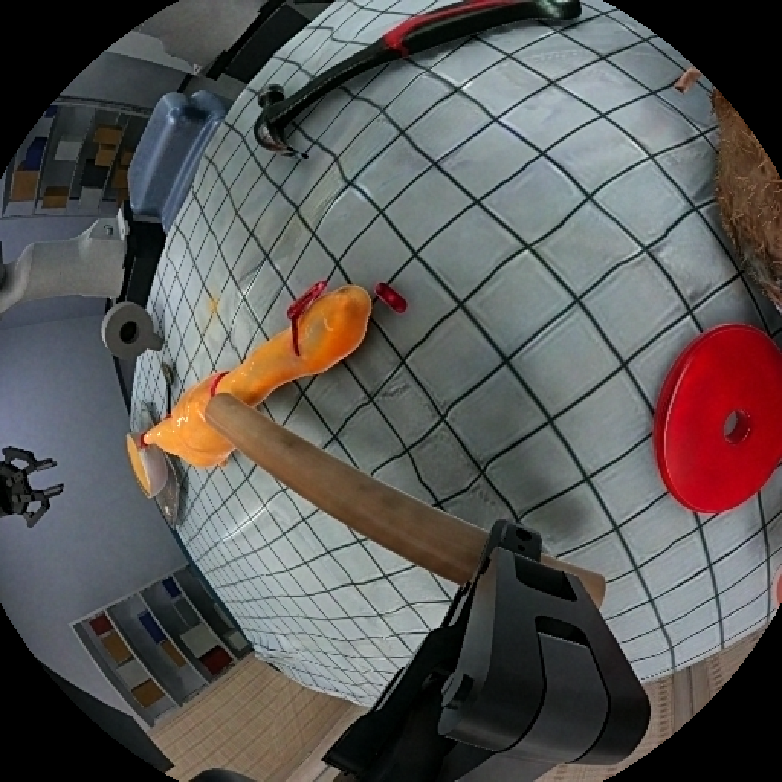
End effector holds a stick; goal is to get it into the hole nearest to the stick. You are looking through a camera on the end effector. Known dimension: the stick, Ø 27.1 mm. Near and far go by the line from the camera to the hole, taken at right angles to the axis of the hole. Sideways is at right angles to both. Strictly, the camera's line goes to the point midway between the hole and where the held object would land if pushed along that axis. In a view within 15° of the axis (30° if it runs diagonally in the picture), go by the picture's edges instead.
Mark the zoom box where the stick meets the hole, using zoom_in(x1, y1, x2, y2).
zoom_in(70, 230, 330, 490)
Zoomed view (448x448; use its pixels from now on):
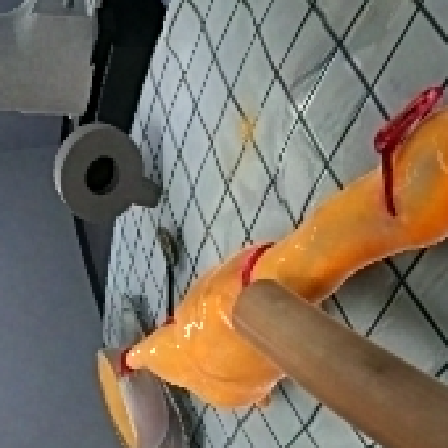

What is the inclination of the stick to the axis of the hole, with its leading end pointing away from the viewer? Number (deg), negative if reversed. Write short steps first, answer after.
Leading end at (258, 309)
50 mm back along its center line: (336, 365)
If it were straight, that would be at (335, 365)
The difference has a component of 1.0 px away from the viewer
At about 1.92 px/mm, that's 1.0 / 1.92 = 0.5 mm
Its tail end leans asin(0.5 / 50) = 1° that way, so its leading end points toward the viewer
So: -1
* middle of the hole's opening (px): (102, 176)
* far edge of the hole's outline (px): (115, 187)

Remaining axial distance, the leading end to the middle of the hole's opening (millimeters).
Can't tell exactly at this size: roughly 251 to 297 mm. A closer look would help.
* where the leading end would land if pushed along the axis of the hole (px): (103, 177)
